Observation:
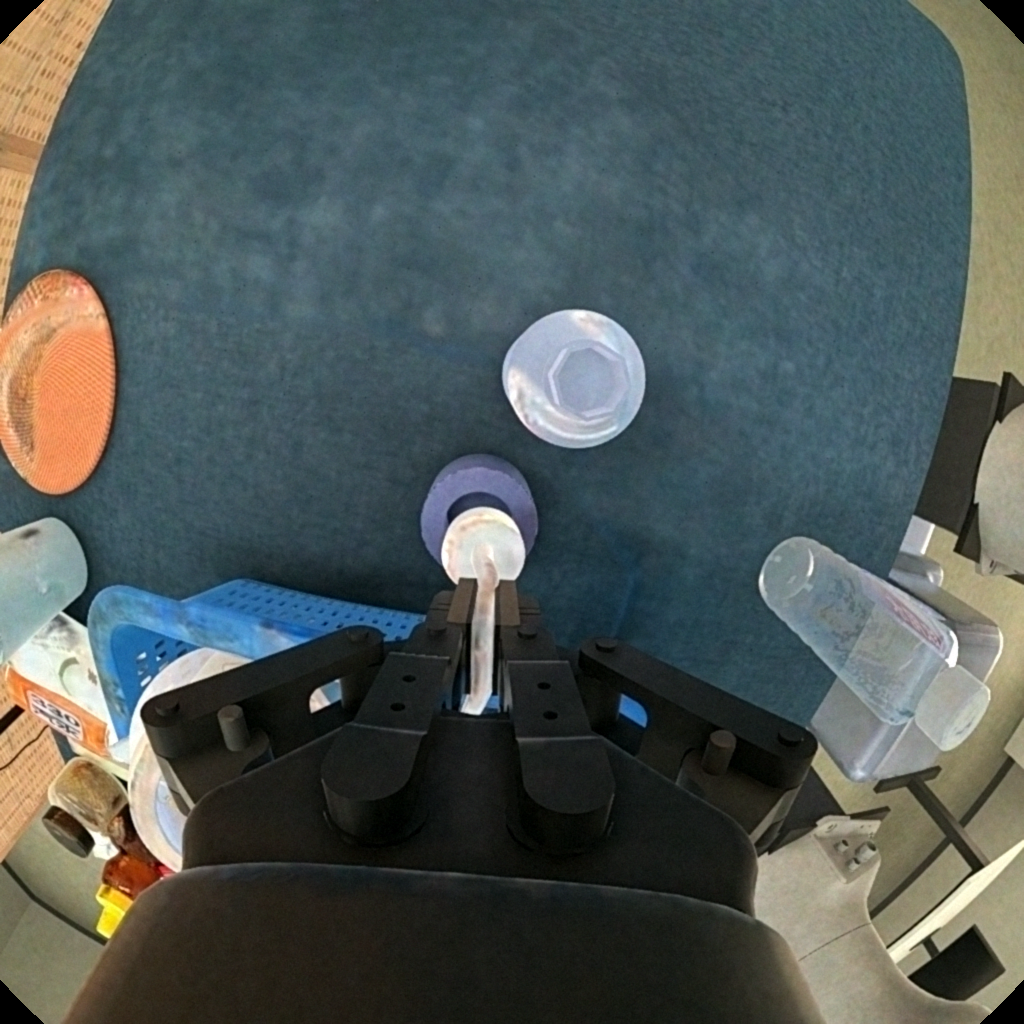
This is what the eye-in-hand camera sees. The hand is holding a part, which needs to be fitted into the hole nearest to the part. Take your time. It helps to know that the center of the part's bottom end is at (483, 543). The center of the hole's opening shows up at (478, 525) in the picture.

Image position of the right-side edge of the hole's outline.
(513, 526)
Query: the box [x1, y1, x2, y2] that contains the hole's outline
[444, 491, 513, 557]
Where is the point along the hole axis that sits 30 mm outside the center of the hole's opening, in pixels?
(477, 549)
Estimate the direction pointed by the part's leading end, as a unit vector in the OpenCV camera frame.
[-0.06, -0.20, 0.98]
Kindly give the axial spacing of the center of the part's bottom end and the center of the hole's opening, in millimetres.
31.7 mm
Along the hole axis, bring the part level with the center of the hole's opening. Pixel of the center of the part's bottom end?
(483, 519)
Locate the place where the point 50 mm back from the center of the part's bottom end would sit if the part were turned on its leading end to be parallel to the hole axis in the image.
(482, 602)
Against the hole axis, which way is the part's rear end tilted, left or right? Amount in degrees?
0°
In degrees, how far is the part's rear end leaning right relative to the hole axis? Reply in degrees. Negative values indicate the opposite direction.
0
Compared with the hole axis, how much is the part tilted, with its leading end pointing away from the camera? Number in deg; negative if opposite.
5
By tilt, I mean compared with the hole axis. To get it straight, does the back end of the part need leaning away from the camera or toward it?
Away from the camera
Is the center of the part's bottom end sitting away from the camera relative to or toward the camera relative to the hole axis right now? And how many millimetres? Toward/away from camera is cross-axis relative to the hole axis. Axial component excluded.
toward, 3.0 mm
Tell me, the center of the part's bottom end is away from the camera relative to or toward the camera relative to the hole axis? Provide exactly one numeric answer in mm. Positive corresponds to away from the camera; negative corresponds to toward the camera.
-3.0
